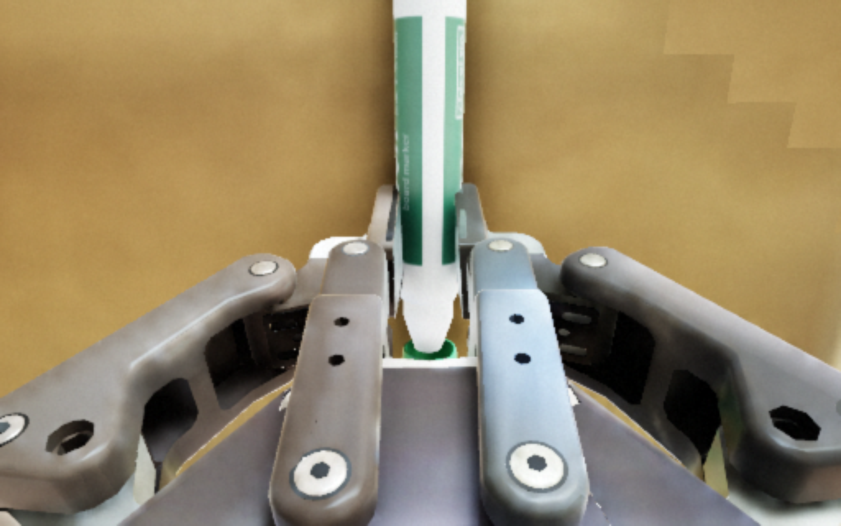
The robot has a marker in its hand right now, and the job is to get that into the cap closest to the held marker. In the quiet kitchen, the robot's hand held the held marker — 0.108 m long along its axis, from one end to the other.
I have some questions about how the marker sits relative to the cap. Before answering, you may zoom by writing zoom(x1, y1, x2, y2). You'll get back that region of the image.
zoom(350, 180, 570, 400)
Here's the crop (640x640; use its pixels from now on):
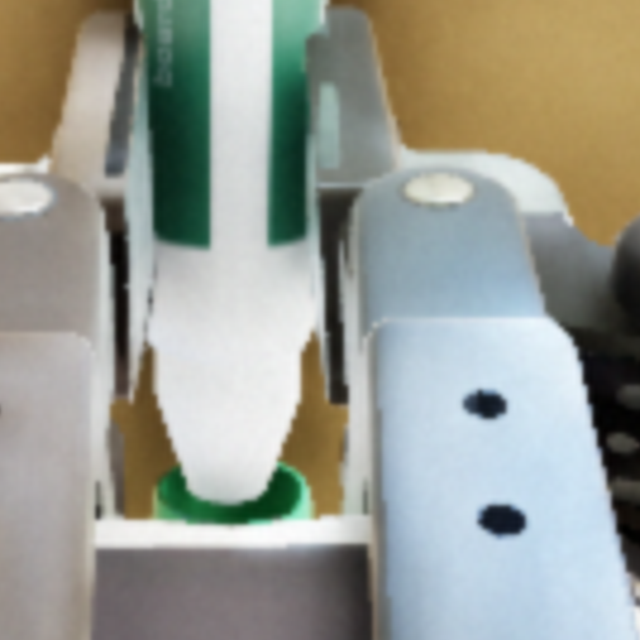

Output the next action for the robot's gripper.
It's lined up and straight, so push it straight in.

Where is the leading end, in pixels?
(227, 484)

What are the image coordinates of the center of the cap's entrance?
(232, 488)

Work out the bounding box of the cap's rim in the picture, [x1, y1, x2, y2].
[161, 456, 302, 523]

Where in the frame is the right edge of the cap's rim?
(303, 489)

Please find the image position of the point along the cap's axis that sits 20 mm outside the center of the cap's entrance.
(234, 306)

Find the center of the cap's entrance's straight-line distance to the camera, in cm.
16.5 cm

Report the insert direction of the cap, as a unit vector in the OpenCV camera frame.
[0.00, 0.95, 0.32]

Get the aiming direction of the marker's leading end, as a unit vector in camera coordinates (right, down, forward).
[0.00, 0.95, 0.31]

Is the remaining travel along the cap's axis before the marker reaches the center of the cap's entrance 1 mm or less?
Yes

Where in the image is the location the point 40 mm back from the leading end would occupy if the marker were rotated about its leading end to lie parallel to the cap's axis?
(230, 105)

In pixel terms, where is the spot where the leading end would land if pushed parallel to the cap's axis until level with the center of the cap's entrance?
(227, 487)
